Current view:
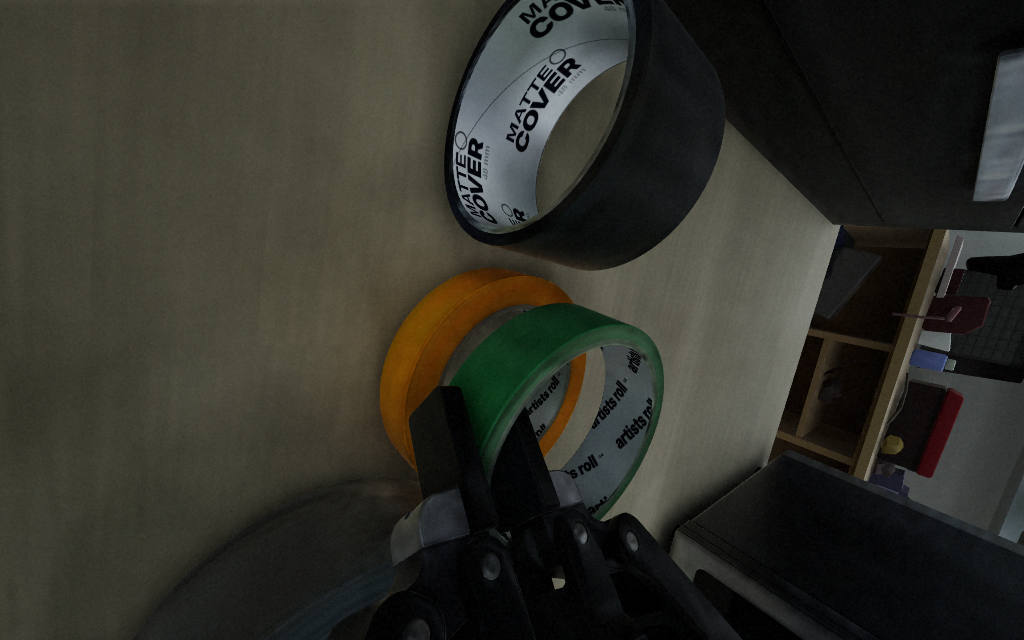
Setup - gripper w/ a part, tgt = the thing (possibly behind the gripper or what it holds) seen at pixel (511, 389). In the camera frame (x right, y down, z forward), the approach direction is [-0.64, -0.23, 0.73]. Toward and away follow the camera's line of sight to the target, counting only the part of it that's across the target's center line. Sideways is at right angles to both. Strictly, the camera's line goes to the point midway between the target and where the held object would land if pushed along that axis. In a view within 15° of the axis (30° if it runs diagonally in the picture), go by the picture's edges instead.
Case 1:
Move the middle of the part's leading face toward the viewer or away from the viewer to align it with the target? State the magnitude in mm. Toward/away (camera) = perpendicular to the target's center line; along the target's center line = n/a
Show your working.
Leading end at (536, 414), target at (511, 389)
Gap along the axis ≈ 28.6 mm
Pushed straight on, it lands at (492, 387)
Its miss has a component of 17.8 px toward the viewer
Scale that way ≈ 1.53 px/mm
Offset = 17.8 / 1.53 = 11.6 mm
Answer: away, 11.6 mm

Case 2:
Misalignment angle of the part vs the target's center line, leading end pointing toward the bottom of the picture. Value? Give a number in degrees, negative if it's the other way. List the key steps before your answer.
Leading end at (536, 414)
20 mm back along its center line: (572, 441)
If it were straight, that would be at (575, 437)
The difference has a component of 5.4 px toward the bottom of the picture
At about 2.88 px/mm, that's 5.4 / 2.88 = 1.9 mm
Its back end leans asin(1.9 / 20) = 5° that way, so its leading end points toward the top of the picture
Answer: -5
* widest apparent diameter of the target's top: 236 px
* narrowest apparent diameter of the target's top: 163 px
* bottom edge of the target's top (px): (451, 497)
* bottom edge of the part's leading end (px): (470, 515)
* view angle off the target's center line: 47°
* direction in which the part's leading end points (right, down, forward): [-0.58, -0.31, 0.75]
